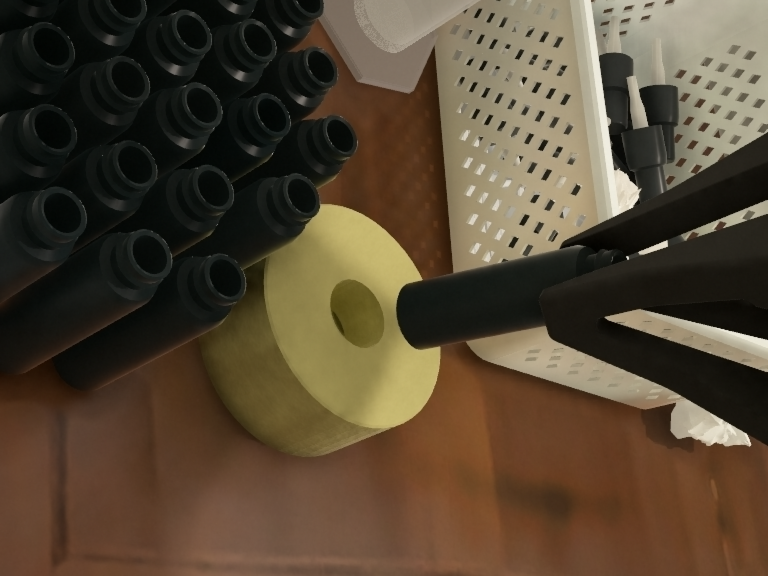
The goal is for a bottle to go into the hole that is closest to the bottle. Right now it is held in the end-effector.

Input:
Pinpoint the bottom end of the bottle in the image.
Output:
[413, 316]

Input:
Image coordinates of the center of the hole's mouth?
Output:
[357, 313]

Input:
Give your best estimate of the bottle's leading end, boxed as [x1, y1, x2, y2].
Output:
[393, 283, 433, 350]

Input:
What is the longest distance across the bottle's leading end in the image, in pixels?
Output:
68

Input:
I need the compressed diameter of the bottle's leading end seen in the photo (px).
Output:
37

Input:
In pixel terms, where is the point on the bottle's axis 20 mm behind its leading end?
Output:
[475, 303]

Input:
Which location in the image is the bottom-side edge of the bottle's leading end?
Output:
[423, 349]

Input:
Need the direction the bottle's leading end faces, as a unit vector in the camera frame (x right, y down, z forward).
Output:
[-0.81, 0.18, 0.56]

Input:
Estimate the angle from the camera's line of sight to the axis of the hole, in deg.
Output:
48.0

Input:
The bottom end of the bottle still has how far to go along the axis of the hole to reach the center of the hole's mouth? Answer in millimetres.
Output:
26 mm

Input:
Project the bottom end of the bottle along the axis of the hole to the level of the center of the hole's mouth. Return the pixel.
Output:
[351, 346]

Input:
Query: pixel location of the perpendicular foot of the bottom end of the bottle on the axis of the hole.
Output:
[419, 283]

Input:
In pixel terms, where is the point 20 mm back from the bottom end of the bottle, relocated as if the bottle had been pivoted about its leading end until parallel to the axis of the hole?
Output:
[465, 292]

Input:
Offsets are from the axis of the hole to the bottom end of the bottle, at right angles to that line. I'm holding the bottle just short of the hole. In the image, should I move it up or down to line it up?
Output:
up

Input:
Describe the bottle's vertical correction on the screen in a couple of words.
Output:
Move it up

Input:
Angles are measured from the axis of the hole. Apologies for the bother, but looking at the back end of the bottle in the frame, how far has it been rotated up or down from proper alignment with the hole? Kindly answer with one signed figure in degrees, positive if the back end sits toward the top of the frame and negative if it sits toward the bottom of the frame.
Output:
-11.1°

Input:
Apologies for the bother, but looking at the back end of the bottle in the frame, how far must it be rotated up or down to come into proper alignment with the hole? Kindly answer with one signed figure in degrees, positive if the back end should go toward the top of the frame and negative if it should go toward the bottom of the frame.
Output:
+11.1°

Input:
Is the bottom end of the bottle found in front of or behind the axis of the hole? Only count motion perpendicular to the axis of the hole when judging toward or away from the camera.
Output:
in front

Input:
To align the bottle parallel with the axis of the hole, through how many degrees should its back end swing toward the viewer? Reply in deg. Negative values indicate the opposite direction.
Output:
6.2

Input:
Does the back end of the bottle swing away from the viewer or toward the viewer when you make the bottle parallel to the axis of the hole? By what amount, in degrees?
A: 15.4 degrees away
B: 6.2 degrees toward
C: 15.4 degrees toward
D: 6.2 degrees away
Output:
B
